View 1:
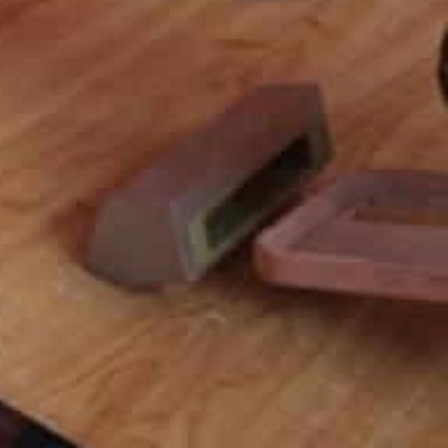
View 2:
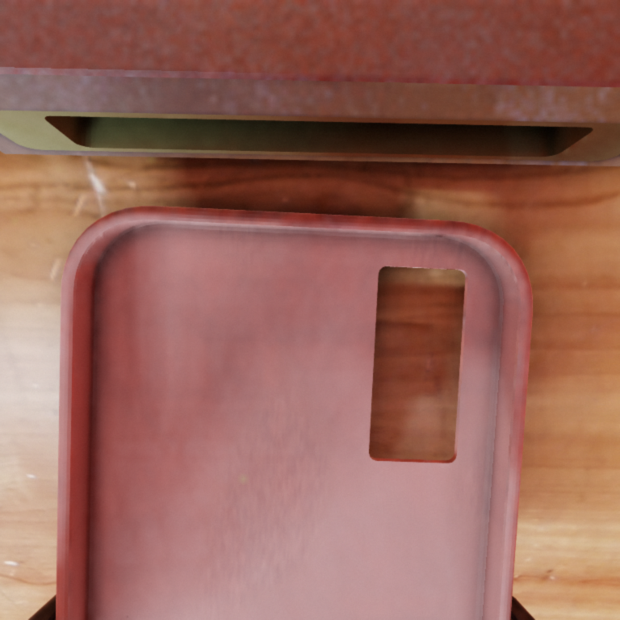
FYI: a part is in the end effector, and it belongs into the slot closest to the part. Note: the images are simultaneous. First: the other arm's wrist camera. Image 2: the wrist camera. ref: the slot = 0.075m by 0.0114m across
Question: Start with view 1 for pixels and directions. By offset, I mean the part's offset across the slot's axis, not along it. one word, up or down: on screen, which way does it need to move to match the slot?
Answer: up

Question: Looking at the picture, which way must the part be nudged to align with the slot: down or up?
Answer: Up

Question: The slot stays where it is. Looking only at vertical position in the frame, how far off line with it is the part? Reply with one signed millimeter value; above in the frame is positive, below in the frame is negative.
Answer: -9.7 mm

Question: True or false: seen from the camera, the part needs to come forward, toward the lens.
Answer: True

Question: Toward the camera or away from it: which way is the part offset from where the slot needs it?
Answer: Away

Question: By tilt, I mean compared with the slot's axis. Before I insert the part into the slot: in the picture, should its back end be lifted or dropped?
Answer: Lifted

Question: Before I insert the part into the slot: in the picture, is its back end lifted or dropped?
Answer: Dropped
